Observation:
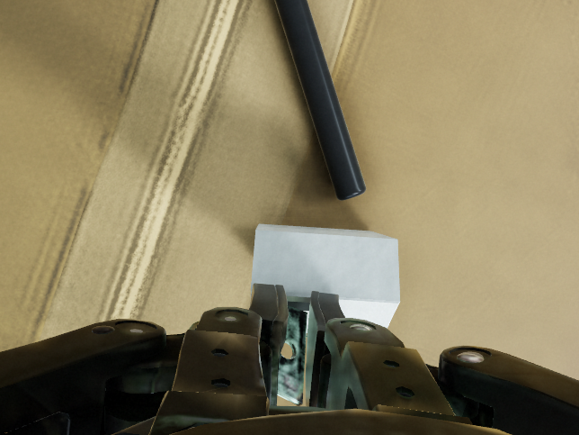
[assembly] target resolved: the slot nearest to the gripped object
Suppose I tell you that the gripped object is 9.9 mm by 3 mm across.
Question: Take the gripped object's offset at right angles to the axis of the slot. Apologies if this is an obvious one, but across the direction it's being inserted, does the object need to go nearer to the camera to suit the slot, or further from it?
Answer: further
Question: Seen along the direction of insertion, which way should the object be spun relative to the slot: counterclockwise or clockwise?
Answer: It should be spun counterclockwise.
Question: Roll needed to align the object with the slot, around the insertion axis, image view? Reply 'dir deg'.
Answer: ccw 21
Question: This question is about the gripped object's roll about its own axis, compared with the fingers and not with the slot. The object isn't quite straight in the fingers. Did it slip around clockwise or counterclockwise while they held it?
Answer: It slipped around clockwise, 20 degrees.
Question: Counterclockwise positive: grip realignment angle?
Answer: +20°
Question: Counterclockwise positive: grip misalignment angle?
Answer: -20°
